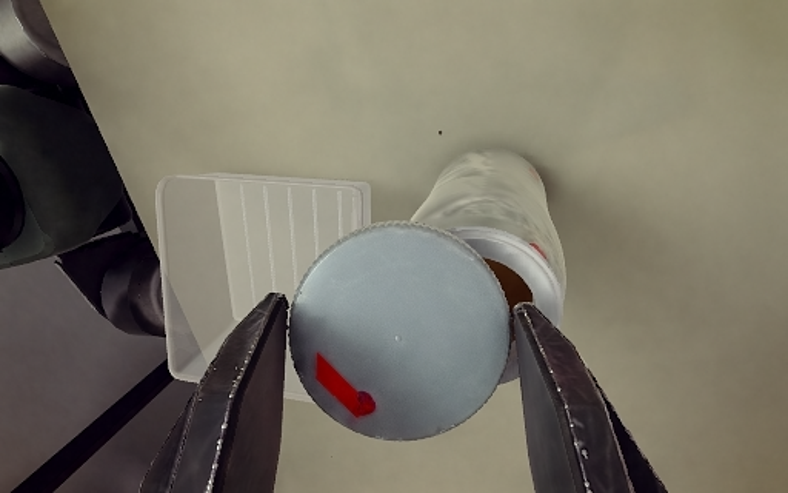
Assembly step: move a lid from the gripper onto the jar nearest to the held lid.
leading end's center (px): (400, 325)
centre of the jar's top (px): (469, 317)
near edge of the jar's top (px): (494, 239)
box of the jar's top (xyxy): [386, 236, 559, 389]
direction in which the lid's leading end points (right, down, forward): [0.05, -0.12, 0.99]
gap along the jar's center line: 1.05 cm
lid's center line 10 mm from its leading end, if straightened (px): (390, 349)
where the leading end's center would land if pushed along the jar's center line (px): (408, 305)
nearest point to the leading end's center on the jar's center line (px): (465, 339)
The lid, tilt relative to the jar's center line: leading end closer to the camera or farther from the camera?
farther
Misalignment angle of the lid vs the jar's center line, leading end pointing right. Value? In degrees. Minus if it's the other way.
-6
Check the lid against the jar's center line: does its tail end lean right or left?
right
